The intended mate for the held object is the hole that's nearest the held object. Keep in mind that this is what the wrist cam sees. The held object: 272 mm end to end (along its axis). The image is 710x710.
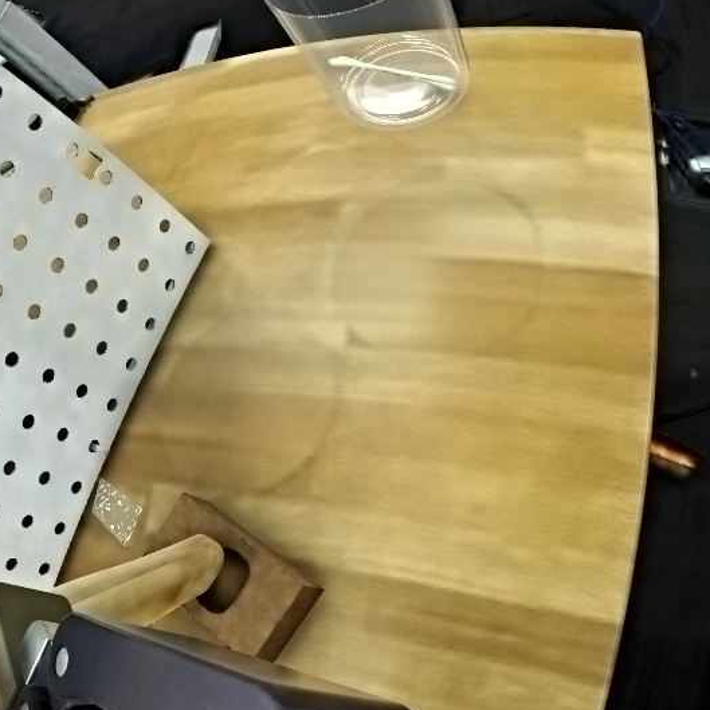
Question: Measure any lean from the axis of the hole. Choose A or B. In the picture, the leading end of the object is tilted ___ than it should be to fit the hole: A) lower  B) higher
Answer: B

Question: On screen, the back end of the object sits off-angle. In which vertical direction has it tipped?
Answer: Down

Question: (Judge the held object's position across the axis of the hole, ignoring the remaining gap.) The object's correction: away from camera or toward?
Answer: Toward the camera.

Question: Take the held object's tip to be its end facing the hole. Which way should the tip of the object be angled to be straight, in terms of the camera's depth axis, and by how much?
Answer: Toward the camera, 13.5°

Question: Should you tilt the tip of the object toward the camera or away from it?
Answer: toward

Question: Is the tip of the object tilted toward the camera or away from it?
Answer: away

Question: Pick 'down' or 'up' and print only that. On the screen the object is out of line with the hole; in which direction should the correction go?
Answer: down

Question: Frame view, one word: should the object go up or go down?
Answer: down

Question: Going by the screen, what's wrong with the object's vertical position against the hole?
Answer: It's high
